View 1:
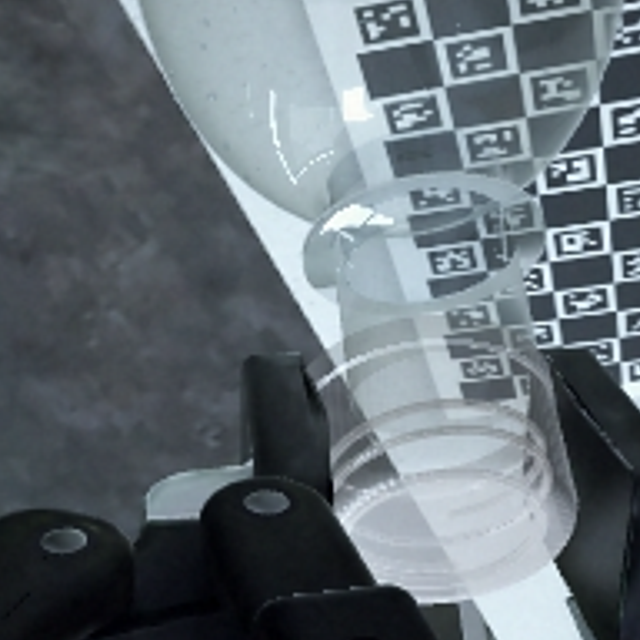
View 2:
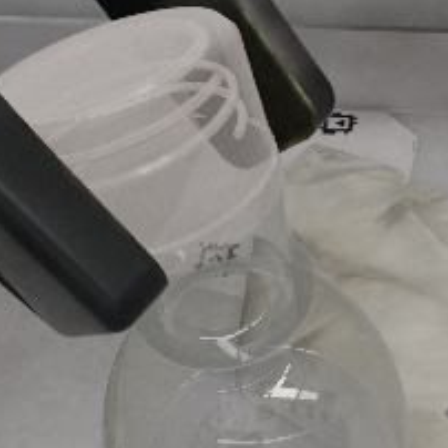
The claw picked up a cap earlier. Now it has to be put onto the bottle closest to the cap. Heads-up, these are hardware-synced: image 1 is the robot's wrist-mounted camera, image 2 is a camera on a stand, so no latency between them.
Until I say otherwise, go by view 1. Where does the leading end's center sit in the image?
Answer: (420, 399)
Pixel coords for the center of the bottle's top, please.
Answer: (425, 263)
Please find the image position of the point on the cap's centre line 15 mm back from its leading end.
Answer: (437, 506)
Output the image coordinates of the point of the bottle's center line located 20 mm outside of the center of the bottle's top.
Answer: (447, 404)
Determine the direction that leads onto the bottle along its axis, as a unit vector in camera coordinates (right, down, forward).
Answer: [-0.06, -0.87, 0.49]
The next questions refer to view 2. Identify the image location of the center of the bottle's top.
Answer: (222, 277)
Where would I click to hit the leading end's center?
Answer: (172, 197)
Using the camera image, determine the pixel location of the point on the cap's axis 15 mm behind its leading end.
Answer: (120, 95)
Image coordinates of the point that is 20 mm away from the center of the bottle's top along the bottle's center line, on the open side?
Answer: (197, 185)
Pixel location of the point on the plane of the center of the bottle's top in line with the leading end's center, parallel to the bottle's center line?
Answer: (201, 289)
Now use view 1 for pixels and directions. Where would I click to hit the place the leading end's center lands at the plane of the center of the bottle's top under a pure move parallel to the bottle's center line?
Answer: (399, 258)
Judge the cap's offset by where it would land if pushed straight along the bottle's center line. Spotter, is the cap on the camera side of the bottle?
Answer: Yes
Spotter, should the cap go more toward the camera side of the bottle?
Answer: No
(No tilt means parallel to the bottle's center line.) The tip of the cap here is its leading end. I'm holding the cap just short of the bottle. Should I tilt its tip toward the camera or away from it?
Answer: Toward the camera.
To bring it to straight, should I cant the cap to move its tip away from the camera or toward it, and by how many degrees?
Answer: Tip toward the camera, 11°
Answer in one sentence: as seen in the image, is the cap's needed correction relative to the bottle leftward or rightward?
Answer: Its needed correction is rightward.
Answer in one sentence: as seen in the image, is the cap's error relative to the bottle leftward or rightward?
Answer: Its error is leftward.
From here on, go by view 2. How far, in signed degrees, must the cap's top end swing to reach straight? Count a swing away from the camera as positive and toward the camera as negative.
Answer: -7°
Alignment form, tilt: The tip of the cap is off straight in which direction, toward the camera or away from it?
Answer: The tip is off straight by 7° toward the camera.
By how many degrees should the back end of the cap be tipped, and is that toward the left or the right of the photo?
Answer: 8°, toward the right.
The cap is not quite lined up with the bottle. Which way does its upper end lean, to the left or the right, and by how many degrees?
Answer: To the left, 8°
